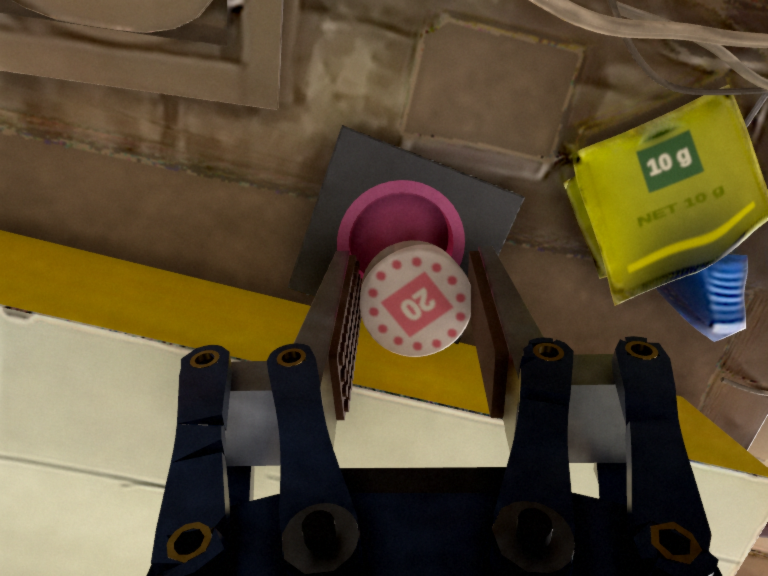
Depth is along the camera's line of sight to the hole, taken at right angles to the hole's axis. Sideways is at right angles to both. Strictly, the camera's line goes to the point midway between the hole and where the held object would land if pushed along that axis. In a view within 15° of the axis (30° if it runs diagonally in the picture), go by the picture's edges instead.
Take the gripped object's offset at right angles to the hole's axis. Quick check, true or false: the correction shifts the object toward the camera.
True
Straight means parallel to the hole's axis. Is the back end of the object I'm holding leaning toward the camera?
Yes.
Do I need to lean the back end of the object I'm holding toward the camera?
No.
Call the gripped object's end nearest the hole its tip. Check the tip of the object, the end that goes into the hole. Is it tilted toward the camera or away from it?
Away from it
